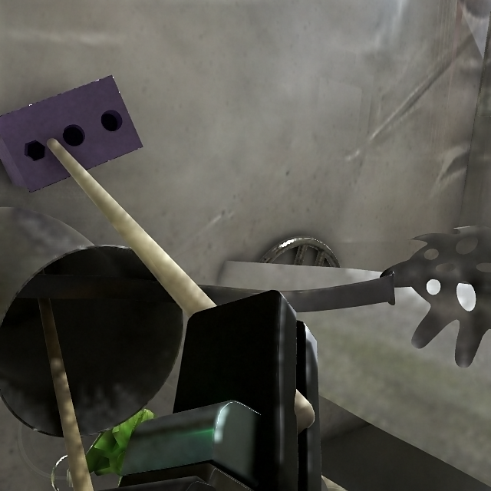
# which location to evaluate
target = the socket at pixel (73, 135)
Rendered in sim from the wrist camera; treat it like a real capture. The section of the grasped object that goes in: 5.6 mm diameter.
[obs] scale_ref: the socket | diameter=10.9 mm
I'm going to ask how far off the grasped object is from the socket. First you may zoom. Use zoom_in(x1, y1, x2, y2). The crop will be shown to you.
zoom_in(0, 90, 120, 210)
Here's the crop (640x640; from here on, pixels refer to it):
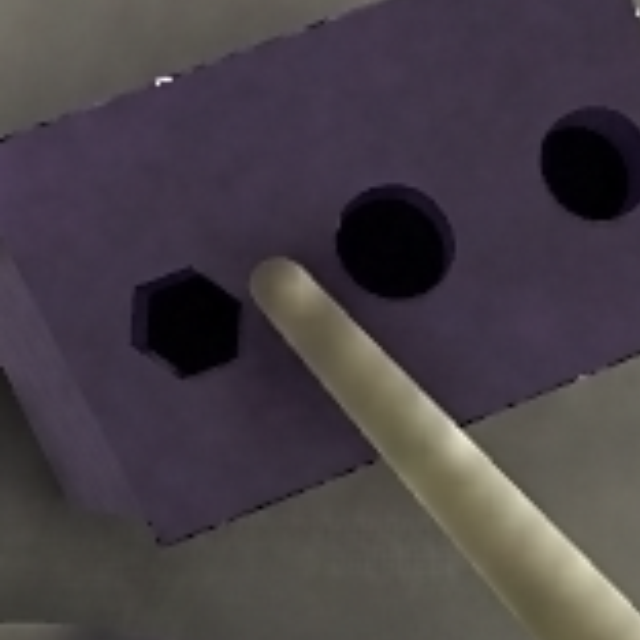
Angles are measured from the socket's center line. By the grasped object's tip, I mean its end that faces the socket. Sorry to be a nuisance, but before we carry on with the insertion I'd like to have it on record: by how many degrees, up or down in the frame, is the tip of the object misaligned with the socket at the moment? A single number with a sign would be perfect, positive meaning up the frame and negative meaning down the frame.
+14°
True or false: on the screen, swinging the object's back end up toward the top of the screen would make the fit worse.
False
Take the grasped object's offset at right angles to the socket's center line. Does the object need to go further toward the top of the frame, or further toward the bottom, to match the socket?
Further toward the top
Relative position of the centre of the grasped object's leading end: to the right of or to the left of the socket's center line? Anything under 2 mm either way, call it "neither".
left
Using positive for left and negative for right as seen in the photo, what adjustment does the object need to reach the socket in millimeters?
-11.0 mm
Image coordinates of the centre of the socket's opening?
(395, 242)
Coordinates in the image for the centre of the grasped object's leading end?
(276, 282)
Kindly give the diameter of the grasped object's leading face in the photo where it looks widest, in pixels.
60 px
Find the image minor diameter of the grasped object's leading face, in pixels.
56 px
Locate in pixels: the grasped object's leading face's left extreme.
(246, 283)
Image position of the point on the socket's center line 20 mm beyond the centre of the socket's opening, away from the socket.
(400, 232)
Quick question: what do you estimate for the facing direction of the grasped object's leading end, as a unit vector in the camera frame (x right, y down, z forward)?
[-0.49, -0.37, 0.79]
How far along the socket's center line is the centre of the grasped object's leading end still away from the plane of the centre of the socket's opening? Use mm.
Unclear from nearly end-on: about 0 to 6 mm. A side view would settle it.
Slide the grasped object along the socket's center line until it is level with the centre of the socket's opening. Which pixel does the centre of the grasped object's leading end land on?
(276, 283)
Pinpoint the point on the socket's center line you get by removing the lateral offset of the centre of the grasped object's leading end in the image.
(395, 241)
